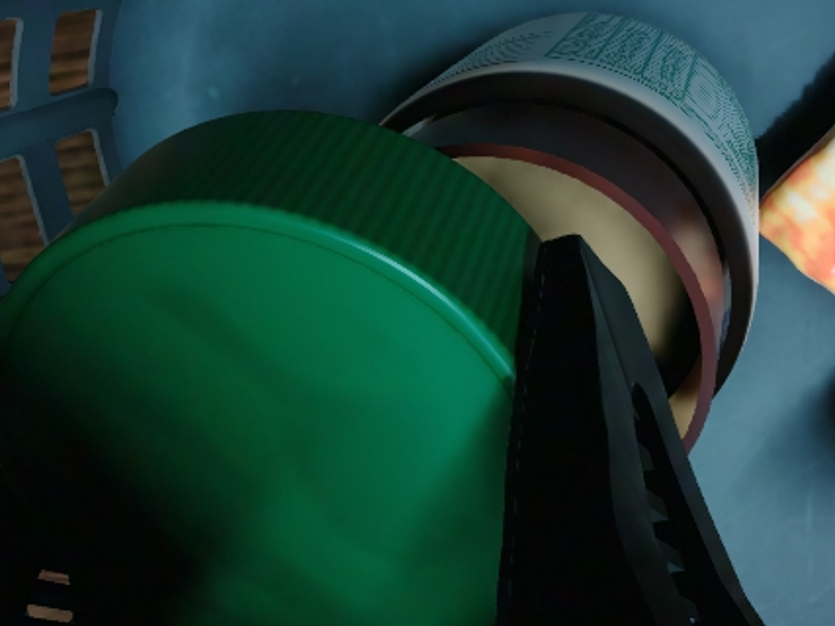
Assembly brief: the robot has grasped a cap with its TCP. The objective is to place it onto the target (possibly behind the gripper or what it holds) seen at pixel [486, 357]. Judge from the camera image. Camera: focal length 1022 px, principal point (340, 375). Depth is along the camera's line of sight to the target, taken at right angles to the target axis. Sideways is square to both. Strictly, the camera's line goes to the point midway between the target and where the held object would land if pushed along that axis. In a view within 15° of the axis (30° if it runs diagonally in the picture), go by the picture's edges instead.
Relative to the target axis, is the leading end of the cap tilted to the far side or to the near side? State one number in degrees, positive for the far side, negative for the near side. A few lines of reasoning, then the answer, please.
If it were straight, the cap would be seen about 36° from end-on
It's seen about 38° from end-on
Its rear end leans 38 - 36 = 2° to the far side, so its leading end points to the near side
Final answer: -2

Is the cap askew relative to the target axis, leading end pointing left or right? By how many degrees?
Left, 7 degrees

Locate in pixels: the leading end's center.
(318, 368)

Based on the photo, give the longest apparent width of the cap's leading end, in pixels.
541 px

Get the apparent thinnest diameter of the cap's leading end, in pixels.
427 px

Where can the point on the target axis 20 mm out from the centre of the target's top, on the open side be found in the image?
(446, 430)

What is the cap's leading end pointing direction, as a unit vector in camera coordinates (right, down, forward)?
[0.27, -0.56, 0.79]

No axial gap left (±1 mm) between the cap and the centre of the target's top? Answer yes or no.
No

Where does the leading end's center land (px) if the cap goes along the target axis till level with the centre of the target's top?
(361, 316)
